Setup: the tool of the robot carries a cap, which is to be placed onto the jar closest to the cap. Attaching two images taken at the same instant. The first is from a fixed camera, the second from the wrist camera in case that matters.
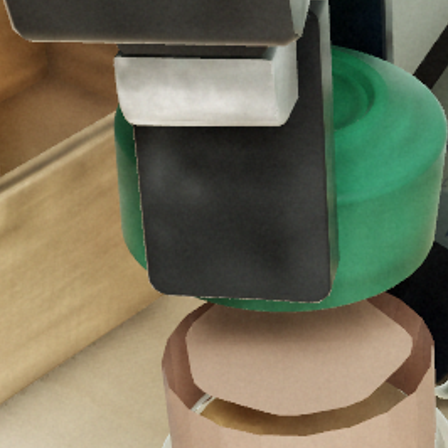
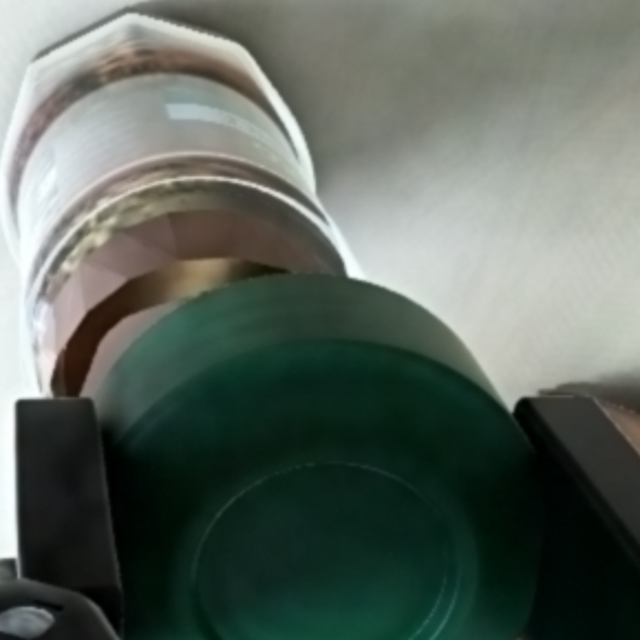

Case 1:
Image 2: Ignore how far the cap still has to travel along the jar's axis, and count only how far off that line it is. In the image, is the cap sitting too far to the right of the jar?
Yes
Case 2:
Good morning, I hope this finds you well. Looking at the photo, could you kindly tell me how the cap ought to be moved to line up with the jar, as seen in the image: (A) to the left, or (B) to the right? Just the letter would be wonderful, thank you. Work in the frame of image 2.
A
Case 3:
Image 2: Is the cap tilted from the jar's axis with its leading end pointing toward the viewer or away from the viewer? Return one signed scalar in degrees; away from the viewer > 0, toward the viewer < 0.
-5
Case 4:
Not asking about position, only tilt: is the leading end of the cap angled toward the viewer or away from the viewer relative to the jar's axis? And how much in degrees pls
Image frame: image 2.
5° toward
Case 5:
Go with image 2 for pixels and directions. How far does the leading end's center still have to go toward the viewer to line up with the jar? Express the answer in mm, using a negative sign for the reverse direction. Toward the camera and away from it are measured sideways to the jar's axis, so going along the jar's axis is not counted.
-0.5
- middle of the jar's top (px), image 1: (294, 343)
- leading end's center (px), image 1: (277, 224)
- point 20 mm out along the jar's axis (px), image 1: (285, 213)
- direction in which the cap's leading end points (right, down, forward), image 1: [-0.01, 0.82, 0.57]
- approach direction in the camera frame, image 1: [0.08, 0.82, 0.57]
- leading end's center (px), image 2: (288, 464)
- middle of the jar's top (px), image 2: (213, 421)
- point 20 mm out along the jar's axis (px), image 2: (236, 510)
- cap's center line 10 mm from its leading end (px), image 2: (306, 521)
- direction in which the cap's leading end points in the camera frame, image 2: [-0.02, -0.36, 0.93]
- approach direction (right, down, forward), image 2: [-0.01, -0.27, 0.96]
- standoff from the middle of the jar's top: 14.9 mm
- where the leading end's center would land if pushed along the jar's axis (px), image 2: (267, 401)
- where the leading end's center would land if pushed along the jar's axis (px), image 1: (285, 318)
